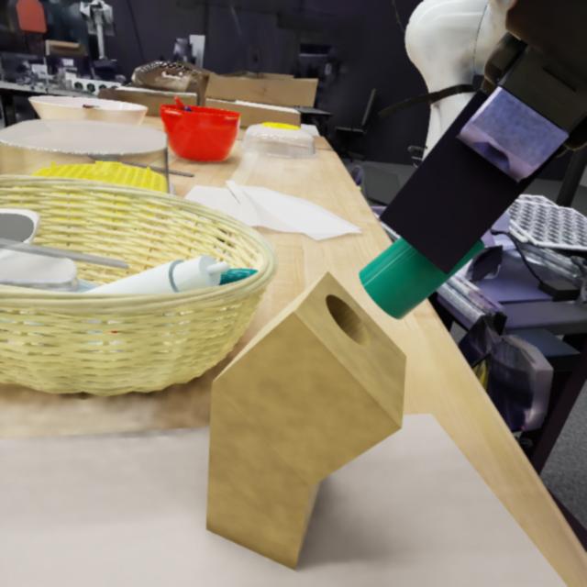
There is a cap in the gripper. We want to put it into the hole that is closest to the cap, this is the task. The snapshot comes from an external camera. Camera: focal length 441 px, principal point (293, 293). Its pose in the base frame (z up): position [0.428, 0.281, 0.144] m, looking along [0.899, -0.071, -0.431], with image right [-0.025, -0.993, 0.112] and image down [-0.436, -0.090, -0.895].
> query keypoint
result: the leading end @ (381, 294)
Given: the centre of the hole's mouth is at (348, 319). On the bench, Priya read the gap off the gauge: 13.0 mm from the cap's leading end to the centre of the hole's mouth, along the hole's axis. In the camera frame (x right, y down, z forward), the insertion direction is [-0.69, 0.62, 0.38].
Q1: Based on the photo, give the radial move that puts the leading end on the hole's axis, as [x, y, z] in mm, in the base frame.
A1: [0.3, 0.2, 0.2]
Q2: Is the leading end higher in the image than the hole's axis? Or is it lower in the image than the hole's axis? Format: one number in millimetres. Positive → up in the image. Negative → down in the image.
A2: -0.4
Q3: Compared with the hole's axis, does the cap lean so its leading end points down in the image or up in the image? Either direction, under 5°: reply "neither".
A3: neither
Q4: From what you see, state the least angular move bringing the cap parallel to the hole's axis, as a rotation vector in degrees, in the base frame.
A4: [3, 2, 2]
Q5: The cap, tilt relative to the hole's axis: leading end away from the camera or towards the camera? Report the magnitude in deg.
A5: 3.7° away
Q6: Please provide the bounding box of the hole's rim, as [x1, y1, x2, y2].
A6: [325, 294, 369, 345]
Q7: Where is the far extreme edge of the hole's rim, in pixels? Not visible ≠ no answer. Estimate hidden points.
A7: (356, 313)
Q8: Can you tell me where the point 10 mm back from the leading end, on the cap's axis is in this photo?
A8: (407, 272)
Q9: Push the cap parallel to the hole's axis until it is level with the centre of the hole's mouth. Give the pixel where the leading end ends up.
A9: (349, 320)
